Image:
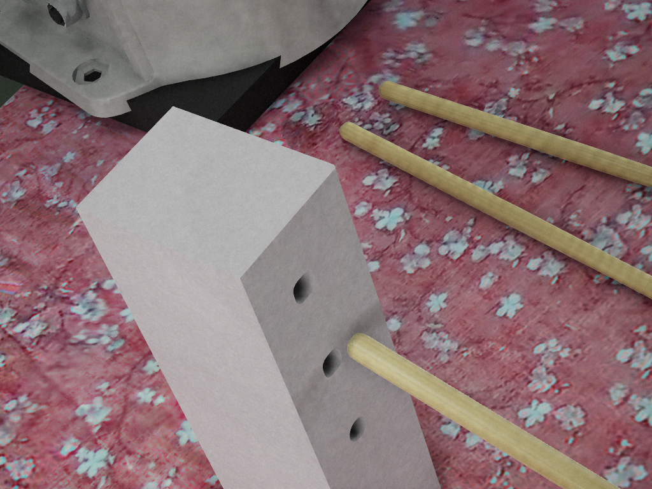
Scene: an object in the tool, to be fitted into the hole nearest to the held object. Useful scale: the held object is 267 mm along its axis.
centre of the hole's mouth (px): (332, 362)
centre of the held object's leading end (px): (350, 341)
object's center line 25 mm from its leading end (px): (427, 388)
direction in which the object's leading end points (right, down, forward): [-0.81, -0.48, 0.33]
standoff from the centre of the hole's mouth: 3 mm
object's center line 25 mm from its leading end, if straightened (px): (425, 374)
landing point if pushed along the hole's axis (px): (341, 337)
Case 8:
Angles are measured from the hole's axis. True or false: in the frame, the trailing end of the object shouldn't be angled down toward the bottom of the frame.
True
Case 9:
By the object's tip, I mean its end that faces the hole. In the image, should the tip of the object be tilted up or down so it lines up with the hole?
down
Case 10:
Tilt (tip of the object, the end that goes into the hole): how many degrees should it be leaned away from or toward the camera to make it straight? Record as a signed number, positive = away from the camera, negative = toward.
14°
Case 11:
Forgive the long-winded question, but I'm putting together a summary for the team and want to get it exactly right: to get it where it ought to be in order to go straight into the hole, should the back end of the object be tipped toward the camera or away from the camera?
Toward
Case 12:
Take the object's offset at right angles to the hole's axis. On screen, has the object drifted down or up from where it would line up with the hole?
Up
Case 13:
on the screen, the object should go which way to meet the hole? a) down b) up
a
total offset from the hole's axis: 7 mm
